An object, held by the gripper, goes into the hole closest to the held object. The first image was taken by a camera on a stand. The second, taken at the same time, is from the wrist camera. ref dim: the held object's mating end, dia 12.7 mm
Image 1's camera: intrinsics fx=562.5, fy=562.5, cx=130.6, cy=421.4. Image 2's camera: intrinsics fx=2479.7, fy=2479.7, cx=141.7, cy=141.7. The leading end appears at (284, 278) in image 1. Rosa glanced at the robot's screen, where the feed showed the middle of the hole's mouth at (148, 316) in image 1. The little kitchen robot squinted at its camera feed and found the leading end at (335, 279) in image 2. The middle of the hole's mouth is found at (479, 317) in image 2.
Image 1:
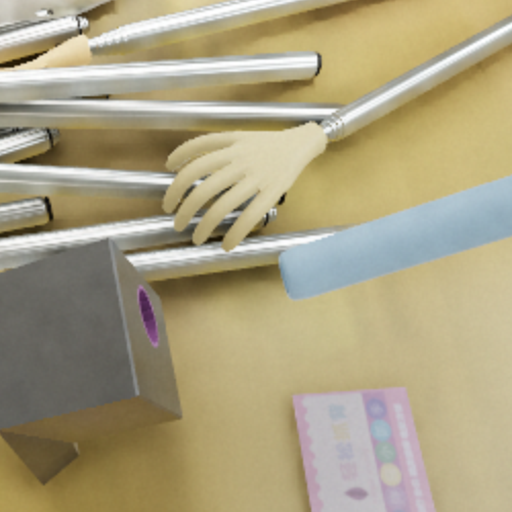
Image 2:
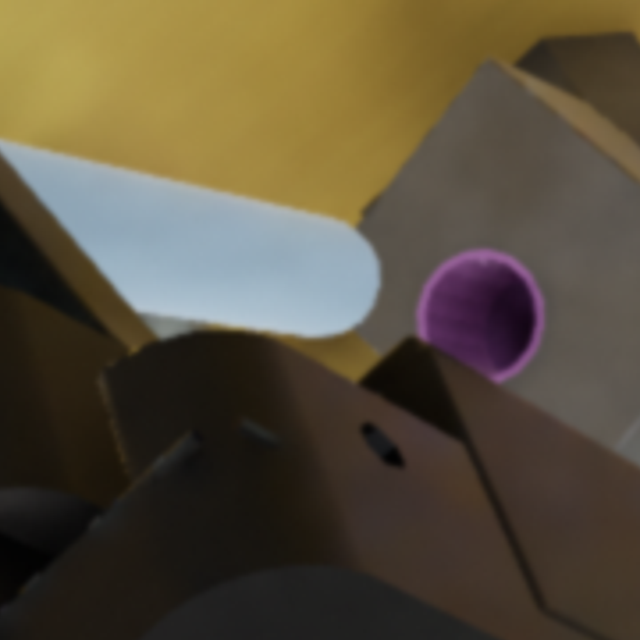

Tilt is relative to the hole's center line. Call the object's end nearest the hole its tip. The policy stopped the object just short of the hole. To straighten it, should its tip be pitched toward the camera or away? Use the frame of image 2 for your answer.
Its tip should be pitched away from the camera.

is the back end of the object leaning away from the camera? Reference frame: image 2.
yes

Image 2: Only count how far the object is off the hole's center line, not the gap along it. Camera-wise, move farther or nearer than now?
Nearer

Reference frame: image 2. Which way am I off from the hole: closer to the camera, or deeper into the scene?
Deeper into the scene.

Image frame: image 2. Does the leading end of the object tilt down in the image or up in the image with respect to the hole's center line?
up

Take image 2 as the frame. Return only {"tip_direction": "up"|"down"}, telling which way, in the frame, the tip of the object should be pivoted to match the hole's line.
{"tip_direction": "down"}
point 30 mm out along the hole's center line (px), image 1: (267, 283)
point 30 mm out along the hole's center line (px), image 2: (371, 289)
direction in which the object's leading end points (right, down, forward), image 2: [0.56, 0.14, 0.82]
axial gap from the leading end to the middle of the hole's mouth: 34 mm
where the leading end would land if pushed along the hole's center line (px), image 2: (461, 311)
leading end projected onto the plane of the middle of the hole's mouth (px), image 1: (150, 315)

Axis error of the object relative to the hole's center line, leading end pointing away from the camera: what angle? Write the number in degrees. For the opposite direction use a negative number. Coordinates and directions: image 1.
-3

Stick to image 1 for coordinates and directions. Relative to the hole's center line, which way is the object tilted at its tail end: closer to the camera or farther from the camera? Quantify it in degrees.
farther, 3°

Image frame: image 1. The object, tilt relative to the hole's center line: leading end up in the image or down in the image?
down

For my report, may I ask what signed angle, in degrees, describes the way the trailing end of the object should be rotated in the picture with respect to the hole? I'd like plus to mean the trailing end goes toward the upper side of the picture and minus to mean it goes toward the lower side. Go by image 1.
-2°
